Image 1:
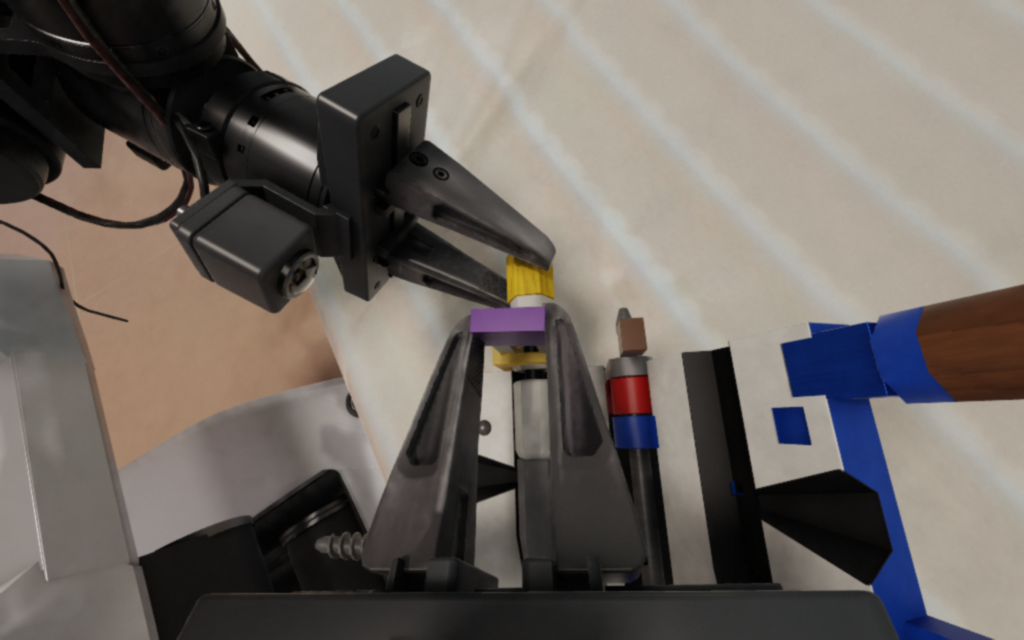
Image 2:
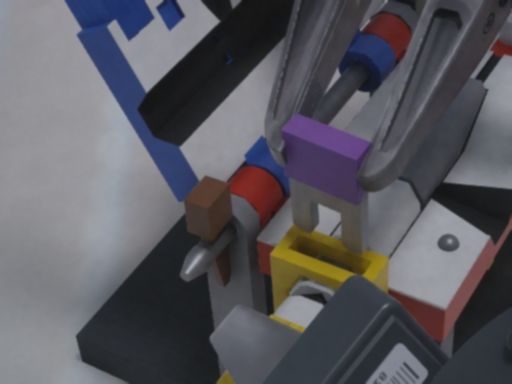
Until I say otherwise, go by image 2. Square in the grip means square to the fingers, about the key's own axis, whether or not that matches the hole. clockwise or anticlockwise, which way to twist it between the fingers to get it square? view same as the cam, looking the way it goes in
anticlockwise

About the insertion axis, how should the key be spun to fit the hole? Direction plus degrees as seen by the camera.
CCW 3°

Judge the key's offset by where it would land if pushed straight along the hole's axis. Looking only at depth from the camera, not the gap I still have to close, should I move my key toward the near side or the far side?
Toward the near side.

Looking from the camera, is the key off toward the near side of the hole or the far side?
Far side

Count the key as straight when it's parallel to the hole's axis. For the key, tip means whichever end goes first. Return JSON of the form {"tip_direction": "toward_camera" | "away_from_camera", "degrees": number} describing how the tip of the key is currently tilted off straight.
{"tip_direction": "away_from_camera", "degrees": 4}

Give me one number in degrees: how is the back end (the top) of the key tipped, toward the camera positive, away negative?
+4°
